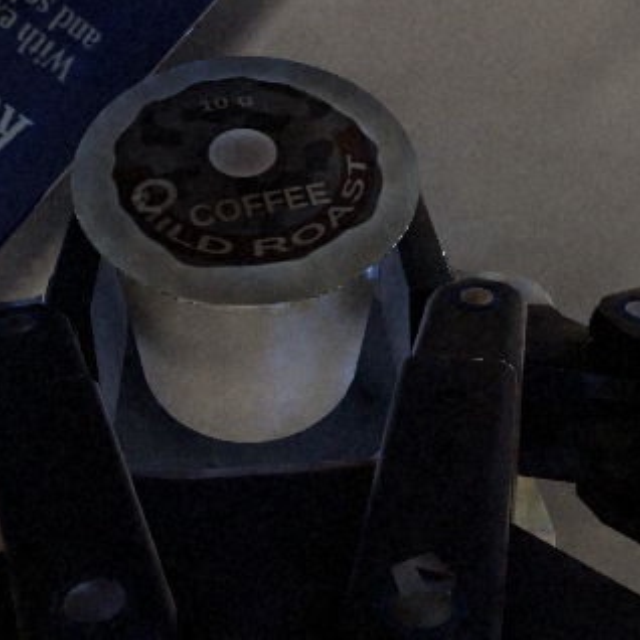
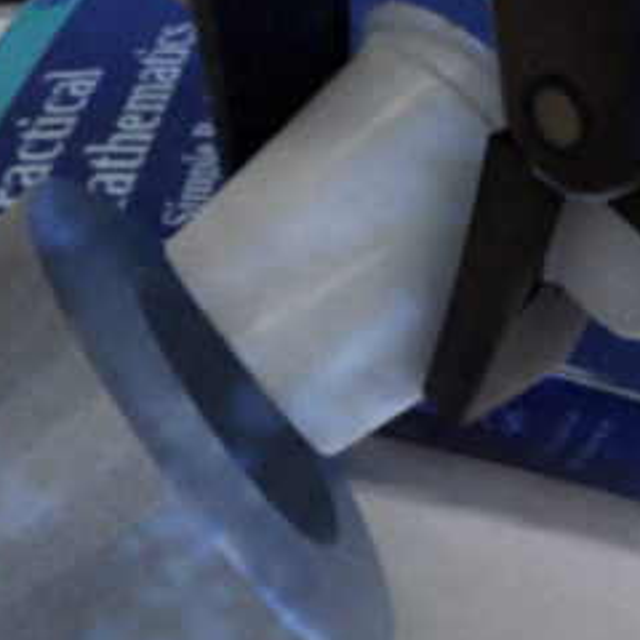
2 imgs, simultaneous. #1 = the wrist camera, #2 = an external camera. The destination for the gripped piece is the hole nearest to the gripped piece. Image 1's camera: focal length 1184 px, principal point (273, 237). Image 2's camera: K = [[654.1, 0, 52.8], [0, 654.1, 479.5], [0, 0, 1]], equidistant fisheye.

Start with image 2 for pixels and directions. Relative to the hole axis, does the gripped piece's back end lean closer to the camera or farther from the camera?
farther
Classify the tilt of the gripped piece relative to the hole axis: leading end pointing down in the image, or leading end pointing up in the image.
down
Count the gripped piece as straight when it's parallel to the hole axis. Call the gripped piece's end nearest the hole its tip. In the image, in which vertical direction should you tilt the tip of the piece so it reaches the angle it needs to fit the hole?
Up
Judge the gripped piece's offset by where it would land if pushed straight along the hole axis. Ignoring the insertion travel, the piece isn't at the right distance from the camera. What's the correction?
Bring it closer to the camera.
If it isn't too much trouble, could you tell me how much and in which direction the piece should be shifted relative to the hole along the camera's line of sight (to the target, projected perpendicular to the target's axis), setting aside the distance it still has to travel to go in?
3 mm toward the camera
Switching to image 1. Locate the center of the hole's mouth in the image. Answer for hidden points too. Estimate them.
(282, 363)
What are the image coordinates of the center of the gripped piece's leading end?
(249, 352)
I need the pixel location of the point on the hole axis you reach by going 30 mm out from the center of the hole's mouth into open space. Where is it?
(295, 257)
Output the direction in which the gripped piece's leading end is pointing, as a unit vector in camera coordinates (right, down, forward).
[0.00, 0.66, 0.75]
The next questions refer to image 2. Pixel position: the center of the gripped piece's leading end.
(249, 349)
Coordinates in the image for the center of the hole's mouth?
(247, 399)
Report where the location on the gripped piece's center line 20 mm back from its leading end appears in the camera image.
(358, 261)
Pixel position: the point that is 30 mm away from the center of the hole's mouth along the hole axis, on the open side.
(422, 271)
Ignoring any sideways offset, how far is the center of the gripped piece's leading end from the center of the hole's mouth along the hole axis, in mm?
4 mm
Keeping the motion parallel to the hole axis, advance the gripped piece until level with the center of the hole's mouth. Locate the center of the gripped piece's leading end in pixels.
(227, 365)
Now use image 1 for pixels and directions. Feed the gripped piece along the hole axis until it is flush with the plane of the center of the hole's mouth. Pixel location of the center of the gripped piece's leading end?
(248, 365)
